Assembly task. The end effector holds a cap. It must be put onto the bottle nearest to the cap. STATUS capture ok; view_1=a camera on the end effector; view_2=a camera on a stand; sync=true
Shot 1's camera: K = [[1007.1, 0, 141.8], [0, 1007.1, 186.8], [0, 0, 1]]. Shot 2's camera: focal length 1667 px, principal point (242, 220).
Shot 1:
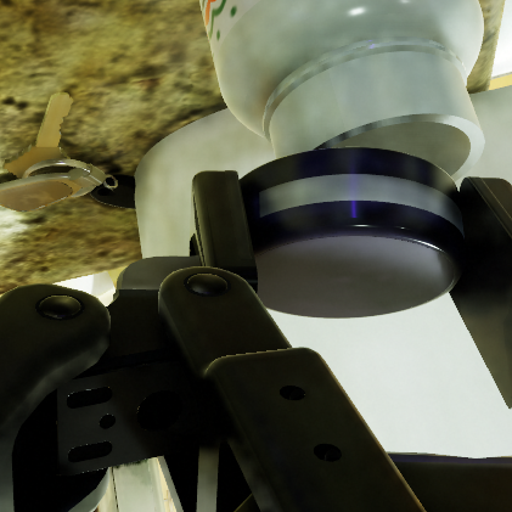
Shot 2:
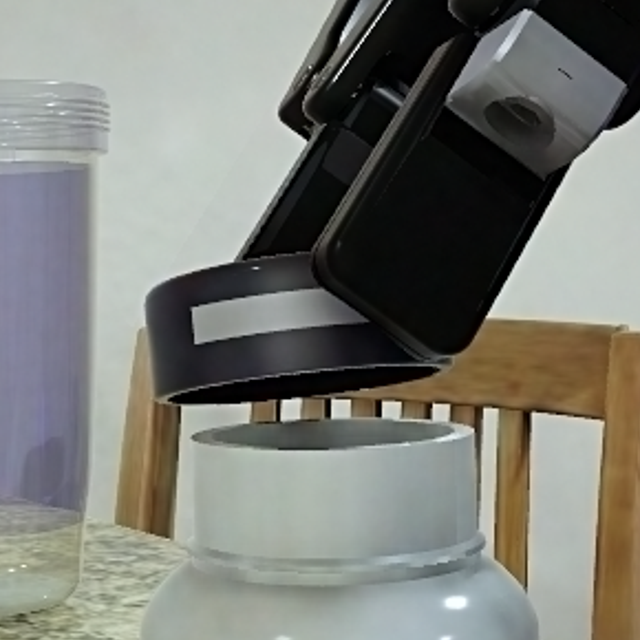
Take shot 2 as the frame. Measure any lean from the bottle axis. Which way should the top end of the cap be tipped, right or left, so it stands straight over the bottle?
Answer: It should be tipped right.
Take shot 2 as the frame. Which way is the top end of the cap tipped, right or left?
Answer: It's tipped left.
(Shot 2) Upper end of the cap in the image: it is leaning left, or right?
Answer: left
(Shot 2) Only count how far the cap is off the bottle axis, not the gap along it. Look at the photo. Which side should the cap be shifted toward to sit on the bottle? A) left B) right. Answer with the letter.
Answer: B
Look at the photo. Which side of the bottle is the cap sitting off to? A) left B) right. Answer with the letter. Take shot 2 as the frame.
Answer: A
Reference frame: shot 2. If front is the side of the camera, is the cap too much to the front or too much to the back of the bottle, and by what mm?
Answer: Too much to the back, 8.6 mm.
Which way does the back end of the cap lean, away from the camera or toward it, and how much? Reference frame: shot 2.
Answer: Away from the camera, 10 degrees.
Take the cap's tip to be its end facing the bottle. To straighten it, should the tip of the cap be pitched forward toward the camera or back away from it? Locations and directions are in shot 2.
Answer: The tip should be pitched back away from the camera.
